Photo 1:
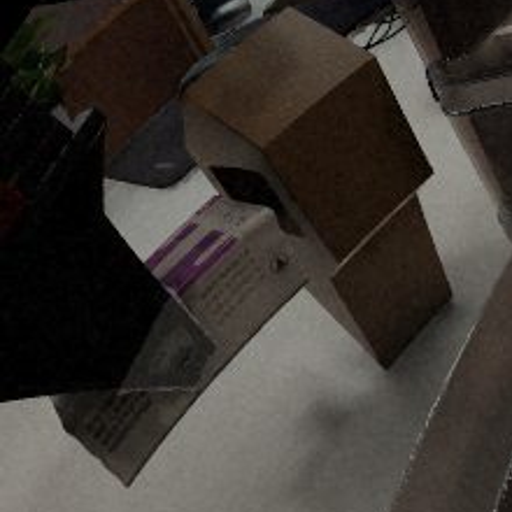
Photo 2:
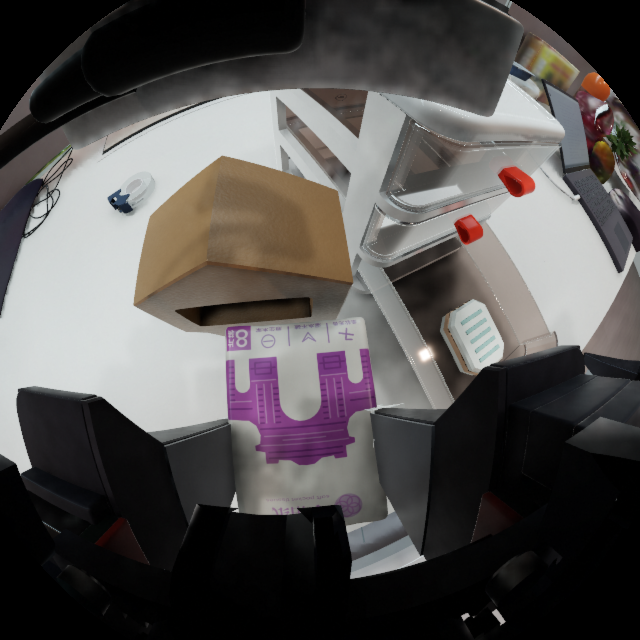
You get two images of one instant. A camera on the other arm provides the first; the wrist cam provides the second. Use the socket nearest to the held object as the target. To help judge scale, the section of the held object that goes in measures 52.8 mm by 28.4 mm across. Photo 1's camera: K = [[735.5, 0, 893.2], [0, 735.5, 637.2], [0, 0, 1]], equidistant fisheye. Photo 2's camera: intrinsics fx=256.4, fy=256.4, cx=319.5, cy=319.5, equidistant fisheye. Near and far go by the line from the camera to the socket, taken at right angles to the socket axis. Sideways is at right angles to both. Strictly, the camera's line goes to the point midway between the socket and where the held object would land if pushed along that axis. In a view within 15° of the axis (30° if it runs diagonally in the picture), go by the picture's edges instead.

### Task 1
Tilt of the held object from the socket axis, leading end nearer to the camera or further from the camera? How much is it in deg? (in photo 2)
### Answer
further, 6°
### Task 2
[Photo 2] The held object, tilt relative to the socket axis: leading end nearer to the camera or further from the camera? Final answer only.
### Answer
further
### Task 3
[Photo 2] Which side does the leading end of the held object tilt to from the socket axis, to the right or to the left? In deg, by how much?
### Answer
right, 1°
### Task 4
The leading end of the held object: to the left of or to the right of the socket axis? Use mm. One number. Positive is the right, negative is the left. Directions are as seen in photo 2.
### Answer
19.5
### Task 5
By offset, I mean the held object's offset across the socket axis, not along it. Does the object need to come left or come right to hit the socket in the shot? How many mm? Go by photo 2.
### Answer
Left, 19.5 mm
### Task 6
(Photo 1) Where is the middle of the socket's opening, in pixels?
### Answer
(253, 199)
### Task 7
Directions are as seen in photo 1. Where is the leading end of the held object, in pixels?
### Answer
(260, 231)
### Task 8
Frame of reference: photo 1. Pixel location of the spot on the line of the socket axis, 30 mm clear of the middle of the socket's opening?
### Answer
(185, 272)
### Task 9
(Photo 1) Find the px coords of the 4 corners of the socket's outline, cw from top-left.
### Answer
(206, 164), (259, 170), (308, 240), (248, 222)
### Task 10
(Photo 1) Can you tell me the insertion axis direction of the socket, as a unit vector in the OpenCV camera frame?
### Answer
[0.48, -0.83, 0.29]
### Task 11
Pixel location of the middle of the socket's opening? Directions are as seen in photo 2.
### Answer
(246, 313)
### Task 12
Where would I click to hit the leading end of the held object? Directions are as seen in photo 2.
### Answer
(295, 331)
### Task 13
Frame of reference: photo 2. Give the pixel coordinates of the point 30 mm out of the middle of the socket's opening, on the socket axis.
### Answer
(250, 388)
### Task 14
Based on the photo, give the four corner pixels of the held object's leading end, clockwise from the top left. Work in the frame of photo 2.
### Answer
(223, 325), (365, 313), (353, 334), (241, 344)
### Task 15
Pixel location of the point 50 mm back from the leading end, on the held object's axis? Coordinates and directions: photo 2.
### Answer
(307, 456)
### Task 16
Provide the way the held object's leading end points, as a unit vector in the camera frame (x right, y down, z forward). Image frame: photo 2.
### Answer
[-0.10, -0.94, 0.33]
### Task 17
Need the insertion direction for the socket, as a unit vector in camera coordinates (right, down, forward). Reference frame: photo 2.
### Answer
[-0.10, -0.97, 0.24]
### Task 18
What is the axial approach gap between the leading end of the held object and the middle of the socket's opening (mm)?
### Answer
8.2 mm
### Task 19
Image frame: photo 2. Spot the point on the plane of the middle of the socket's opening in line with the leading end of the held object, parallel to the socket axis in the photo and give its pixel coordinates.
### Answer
(294, 311)
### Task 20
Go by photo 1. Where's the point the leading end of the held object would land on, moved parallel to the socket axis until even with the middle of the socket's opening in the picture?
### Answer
(280, 211)
